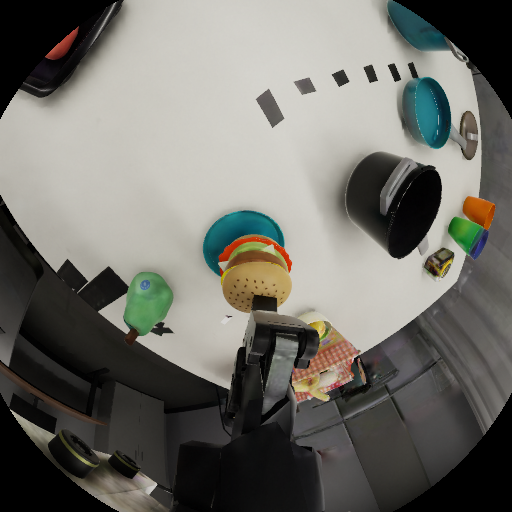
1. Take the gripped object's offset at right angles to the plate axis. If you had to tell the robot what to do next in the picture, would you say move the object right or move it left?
I'd say move it left.

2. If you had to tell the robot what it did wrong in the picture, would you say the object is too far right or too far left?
I'd say it's too far right.

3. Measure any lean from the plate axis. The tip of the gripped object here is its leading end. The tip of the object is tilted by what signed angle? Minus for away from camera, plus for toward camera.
+2°

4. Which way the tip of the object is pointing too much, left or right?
It points too much to the right.

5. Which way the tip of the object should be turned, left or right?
It should be turned to the left.

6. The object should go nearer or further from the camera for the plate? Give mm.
Nearer, 7 mm.
